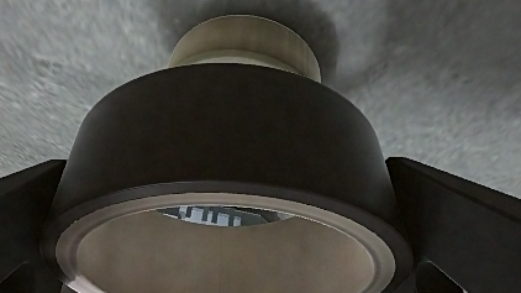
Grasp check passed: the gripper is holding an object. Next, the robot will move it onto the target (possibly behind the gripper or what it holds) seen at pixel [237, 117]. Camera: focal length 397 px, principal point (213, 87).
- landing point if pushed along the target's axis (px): (234, 110)
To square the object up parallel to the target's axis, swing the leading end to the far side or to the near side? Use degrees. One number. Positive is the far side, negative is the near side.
1
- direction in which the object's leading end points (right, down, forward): [0.05, -0.71, 0.71]
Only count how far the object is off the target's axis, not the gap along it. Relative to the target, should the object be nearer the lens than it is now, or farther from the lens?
Farther
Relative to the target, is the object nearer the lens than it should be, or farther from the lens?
Nearer
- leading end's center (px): (225, 171)
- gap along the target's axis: 14 mm
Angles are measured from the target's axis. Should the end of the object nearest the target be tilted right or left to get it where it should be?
right
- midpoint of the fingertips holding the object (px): (224, 192)
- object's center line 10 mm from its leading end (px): (223, 228)
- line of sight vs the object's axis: 57°
